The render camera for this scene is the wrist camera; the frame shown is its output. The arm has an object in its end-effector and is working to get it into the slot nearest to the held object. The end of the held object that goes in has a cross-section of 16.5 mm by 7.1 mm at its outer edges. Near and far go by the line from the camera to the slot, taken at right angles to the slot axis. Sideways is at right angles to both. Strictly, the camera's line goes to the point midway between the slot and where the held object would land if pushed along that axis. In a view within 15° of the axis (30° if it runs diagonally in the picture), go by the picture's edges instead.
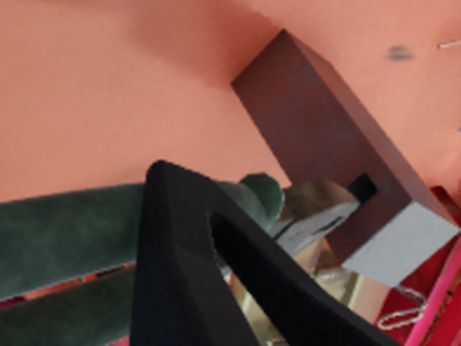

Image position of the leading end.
[348, 207]
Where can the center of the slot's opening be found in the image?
[350, 199]
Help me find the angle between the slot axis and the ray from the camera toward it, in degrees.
37
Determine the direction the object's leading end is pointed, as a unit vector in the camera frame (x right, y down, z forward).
[0.55, -0.05, 0.83]
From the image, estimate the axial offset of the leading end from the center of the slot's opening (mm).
3.9
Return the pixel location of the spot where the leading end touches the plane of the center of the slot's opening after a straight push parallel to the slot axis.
[354, 210]
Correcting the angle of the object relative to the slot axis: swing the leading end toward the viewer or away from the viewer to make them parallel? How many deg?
17° toward
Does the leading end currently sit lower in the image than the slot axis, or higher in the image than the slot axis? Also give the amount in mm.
2.4 mm lower
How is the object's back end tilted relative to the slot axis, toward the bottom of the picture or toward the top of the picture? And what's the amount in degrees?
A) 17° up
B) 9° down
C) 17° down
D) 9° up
C
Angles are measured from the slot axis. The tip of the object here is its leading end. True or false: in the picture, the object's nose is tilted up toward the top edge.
True
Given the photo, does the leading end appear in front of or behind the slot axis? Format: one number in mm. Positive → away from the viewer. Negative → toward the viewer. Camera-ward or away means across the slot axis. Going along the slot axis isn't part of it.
-3.5
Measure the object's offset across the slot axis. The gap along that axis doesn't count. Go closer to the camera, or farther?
Farther.
